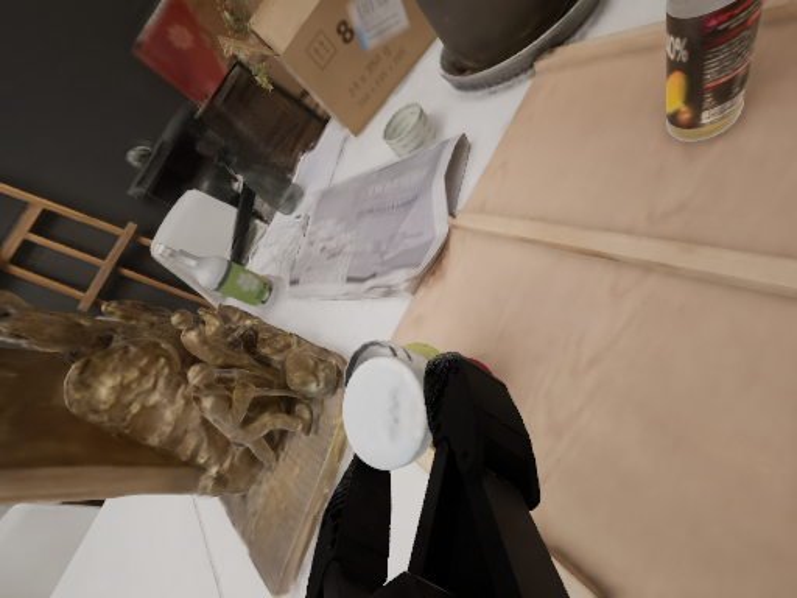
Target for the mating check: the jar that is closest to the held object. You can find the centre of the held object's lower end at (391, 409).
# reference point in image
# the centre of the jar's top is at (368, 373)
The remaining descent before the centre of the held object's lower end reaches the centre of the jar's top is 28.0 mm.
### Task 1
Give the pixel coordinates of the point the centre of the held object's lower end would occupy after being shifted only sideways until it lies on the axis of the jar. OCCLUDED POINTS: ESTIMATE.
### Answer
(341, 365)
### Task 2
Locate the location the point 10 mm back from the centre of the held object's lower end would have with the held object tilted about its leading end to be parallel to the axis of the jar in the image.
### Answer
(380, 406)
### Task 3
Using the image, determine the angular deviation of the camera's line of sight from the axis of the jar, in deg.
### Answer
44
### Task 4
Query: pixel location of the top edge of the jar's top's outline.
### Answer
(377, 339)
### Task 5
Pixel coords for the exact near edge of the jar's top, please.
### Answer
(394, 379)
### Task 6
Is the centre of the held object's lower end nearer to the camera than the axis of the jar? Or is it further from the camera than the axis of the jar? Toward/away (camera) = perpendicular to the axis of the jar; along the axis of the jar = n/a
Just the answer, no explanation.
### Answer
nearer
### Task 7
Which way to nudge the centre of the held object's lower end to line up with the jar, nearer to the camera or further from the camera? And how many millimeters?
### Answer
53.0 mm further
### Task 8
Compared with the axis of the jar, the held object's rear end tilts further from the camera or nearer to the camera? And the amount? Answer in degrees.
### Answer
3 degrees nearer
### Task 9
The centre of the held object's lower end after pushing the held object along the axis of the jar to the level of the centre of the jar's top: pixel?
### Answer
(418, 414)
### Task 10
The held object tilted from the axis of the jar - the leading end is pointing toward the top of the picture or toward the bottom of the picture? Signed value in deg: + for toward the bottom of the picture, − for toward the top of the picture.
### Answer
-11
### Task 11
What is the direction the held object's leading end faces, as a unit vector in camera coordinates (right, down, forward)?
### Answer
[0.59, 0.19, 0.78]
